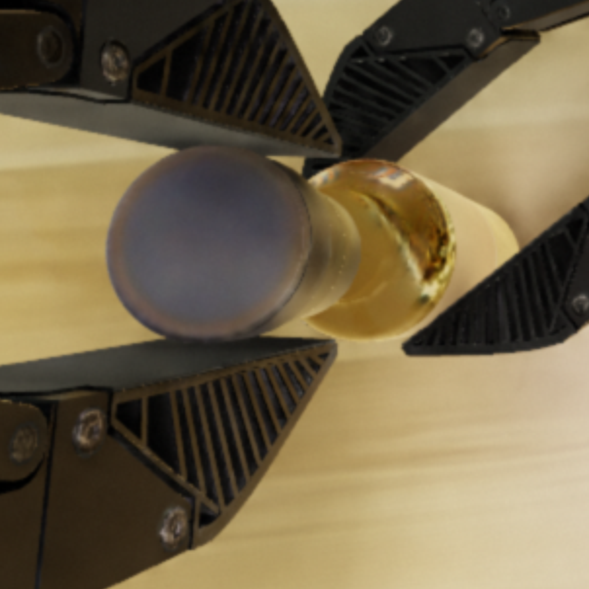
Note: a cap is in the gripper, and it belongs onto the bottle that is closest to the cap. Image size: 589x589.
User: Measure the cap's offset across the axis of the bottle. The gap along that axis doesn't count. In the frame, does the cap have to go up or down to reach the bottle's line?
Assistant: It has to go up in the frame.

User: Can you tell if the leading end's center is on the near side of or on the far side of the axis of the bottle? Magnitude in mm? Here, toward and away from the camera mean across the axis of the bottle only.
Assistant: Far side, 1.8 mm

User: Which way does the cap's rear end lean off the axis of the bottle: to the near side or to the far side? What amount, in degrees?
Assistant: Near side, 1 degree

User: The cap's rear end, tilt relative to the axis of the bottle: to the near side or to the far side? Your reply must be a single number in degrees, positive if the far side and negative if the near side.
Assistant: -1

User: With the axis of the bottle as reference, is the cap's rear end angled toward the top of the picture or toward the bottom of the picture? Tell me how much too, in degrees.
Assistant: 0 degrees
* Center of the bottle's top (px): (326, 244)
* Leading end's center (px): (296, 253)
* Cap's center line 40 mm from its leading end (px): (220, 246)
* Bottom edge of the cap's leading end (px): (284, 318)
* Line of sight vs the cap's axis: 17 degrees
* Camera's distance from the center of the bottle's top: 24.5 cm
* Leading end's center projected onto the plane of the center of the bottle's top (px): (315, 255)
